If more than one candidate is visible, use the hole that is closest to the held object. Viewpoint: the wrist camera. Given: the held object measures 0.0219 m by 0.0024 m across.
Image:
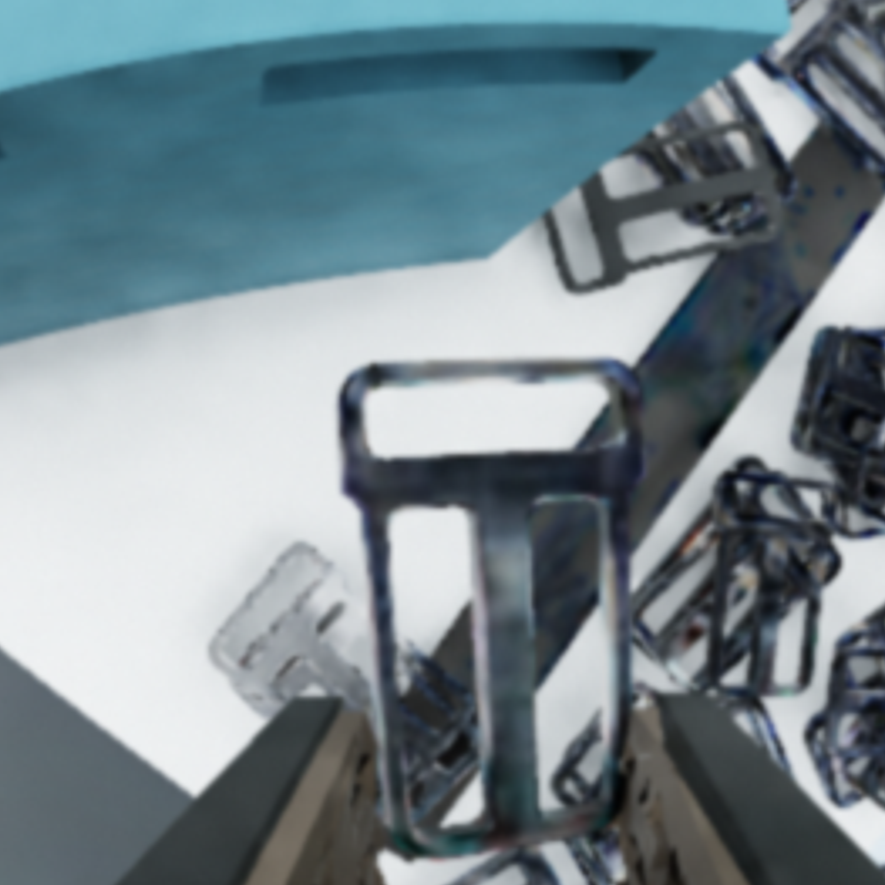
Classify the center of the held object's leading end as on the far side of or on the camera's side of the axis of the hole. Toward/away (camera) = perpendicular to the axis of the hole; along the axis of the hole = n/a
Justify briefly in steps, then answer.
Leading end at (492, 359), hole at (460, 69)
Gap along the axis ≈ 20.5 mm
Pushed straight in, it lands at (451, 86)
Its miss has a component of 15.6 px away from the camera
Scale that way ≈ 4.87 px/mm
Offset = 15.6 / 4.87 = 3.2 mm
Answer: Far side

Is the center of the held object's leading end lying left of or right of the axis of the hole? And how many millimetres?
Left, 0.8 mm

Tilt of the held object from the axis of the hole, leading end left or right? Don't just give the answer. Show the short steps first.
Leading end at (492, 359)
30 mm back along its center line: (512, 771)
If it were straight, that would be at (551, 766)
The difference has a component of 39.2 px left
At about 13.38 px/mm, that's 39.2 / 13.38 = 2.9 mm
Its back end leans asin(2.9 / 30) = 6° that way, so its leading end points right
Answer: Right

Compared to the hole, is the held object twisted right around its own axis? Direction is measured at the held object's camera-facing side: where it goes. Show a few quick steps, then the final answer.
Across its leading end, its midline runs from (339, 365) to (633, 358)
Matched to the hole, that would run from (338, 366) to (635, 357)
So it's rolled about 2° right
Answer: Yes

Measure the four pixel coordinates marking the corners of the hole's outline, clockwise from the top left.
(262, 67), (662, 49), (624, 83), (260, 107)

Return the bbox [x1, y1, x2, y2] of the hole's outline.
[260, 49, 662, 107]
